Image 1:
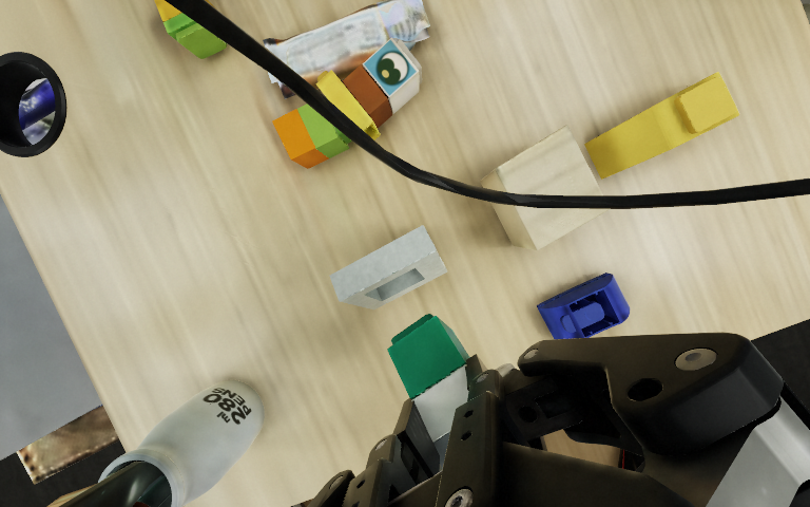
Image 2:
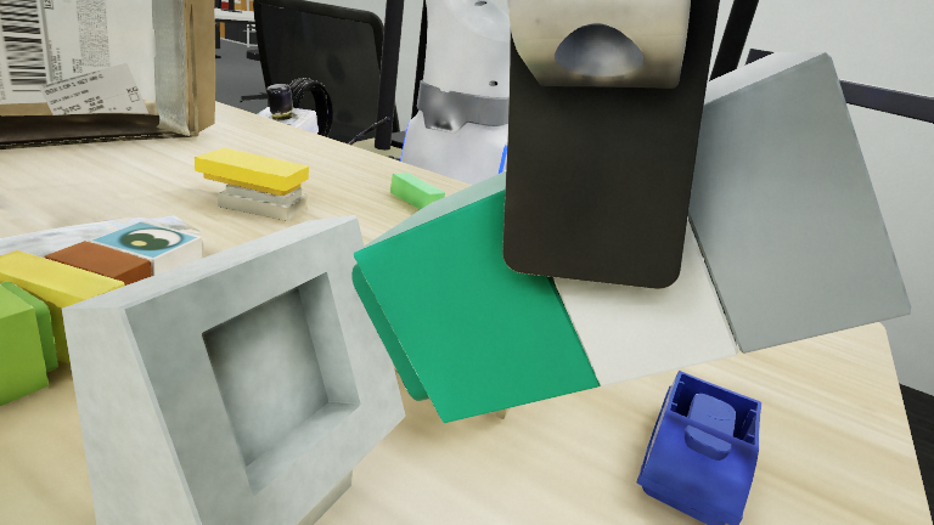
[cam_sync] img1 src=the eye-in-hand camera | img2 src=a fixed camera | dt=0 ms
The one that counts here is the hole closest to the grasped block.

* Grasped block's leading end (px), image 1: [417, 331]
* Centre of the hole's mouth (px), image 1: [396, 286]
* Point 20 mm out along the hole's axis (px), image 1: [409, 314]
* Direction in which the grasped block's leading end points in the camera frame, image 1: [-0.44, -0.69, 0.57]
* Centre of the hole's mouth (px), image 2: [293, 374]
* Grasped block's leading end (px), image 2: [412, 309]
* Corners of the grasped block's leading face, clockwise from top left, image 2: [343, 271], [410, 225], [465, 338], [415, 410]
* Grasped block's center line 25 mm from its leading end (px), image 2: [533, 268]
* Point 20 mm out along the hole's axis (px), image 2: [366, 379]
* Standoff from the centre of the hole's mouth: 33.1 mm
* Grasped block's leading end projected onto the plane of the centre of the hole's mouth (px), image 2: [285, 311]
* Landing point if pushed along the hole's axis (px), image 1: [394, 280]
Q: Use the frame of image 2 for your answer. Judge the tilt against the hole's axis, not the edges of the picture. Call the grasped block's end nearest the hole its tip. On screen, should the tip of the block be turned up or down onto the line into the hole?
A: up
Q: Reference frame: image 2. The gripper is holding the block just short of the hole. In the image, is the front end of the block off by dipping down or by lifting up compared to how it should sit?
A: down
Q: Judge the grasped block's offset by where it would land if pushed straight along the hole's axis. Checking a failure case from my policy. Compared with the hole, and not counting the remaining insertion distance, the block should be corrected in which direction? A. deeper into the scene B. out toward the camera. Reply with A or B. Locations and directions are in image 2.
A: A
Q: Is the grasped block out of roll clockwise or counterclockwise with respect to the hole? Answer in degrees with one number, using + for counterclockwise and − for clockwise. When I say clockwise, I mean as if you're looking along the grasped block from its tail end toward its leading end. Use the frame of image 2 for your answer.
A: +3
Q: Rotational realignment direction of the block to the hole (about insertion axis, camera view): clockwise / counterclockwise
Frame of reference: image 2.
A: clockwise
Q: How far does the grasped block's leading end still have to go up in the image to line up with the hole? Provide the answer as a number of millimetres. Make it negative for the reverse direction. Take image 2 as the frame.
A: -13.5
